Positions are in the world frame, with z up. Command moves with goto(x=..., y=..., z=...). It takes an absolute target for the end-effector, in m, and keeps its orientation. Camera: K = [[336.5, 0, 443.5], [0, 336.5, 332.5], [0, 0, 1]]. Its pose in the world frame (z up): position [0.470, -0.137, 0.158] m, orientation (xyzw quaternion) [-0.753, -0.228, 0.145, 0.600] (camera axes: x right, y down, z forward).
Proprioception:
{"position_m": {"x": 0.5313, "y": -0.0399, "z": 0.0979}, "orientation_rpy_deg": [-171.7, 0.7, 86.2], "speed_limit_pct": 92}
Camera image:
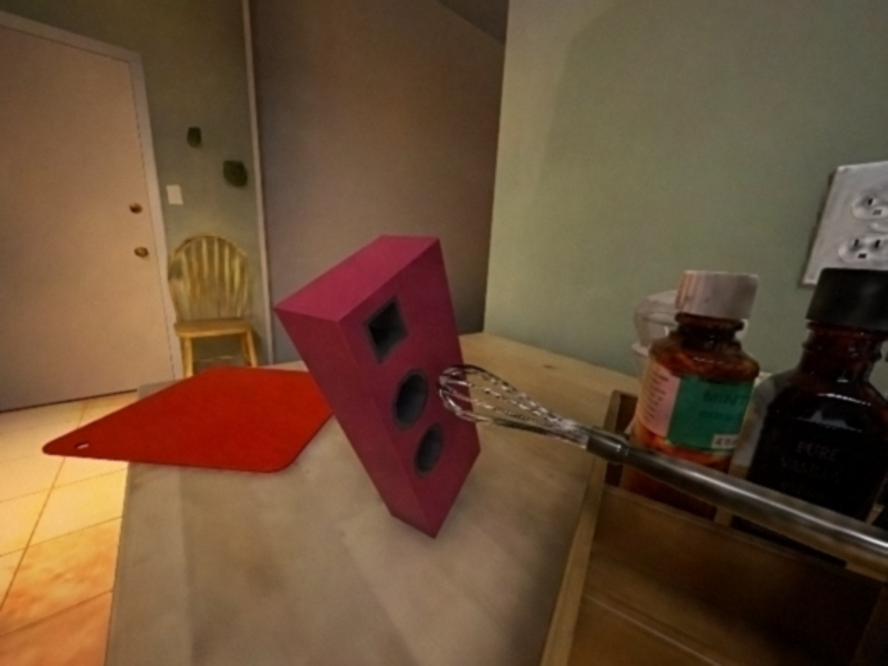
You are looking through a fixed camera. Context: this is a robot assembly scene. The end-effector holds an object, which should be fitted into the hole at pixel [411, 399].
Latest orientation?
[-171.7, 0.7, 86.2]
